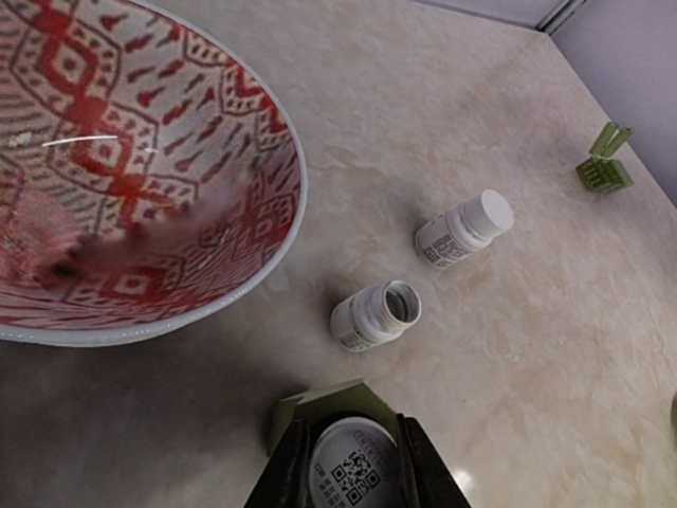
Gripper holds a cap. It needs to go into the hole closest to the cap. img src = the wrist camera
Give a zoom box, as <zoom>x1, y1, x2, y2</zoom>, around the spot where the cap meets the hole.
<zoom>250, 288, 470, 508</zoom>
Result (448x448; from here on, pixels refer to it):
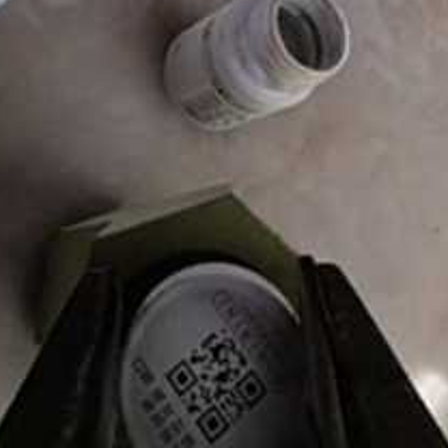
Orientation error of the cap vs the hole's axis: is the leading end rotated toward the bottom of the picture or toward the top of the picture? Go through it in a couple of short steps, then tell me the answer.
Leading end at (217,365)
10 mm back along its center line: (216,380)
If it were straight, that would be at (218,389)
The difference has a component of 8.5 px toward the top of the picture
At about 9.0 px/mm, that's 8.5 / 9.0 = 0.9 mm
Its tail end leans asin(0.9 / 10) = 5° that way, so its leading end points toward the bottom of the picture
Answer: Down
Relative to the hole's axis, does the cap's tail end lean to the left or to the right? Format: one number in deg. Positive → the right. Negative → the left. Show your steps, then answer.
Leading end at (217,365)
10 mm back along its center line: (216,380)
If it were straight, that would be at (218,389)
The difference has a component of 1.8 px to the left
At about 7.89 px/mm, that's 1.8 / 7.89 = 0.2 mm
Its tail end leans asin(0.2 / 10) = 1° that way, so its leading end points to the right
Answer: -1
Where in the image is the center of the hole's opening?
(201,356)
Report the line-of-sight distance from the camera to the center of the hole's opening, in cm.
12.0 cm
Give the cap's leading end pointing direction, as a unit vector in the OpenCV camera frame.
[0.06, 0.37, 0.93]
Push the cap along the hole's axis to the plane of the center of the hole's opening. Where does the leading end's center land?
(216,358)
